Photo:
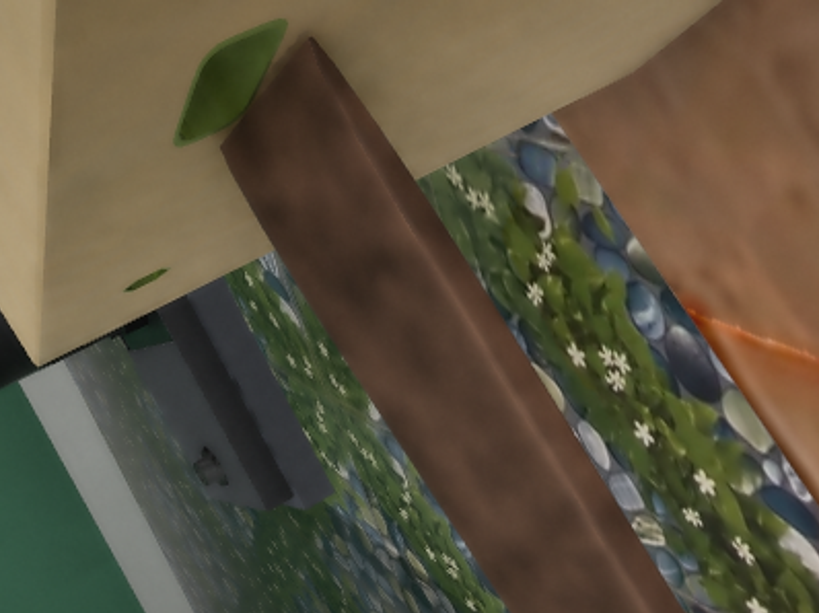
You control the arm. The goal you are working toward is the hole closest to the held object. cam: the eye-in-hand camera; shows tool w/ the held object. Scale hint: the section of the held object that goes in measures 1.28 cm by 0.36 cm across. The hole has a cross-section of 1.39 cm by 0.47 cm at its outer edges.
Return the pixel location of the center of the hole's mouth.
(225, 89)
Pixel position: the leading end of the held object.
(262, 95)
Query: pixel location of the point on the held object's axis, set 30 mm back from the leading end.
(536, 527)
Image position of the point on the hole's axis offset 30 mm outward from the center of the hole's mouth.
(486, 547)
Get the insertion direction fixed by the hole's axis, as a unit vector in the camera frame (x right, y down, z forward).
[-0.48, -0.86, -0.15]
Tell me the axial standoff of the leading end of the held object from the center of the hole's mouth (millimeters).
0.8 mm
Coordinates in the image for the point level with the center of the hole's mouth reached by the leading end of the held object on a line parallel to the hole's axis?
(254, 82)
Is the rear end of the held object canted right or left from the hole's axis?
right
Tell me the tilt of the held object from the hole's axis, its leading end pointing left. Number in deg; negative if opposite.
3
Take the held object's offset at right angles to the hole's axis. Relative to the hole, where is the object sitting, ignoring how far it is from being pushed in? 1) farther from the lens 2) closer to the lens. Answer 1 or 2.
1
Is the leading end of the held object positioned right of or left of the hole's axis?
right
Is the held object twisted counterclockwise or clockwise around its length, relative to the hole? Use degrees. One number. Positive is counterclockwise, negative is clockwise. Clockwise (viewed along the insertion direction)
-16
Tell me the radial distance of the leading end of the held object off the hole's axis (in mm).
2.3 mm
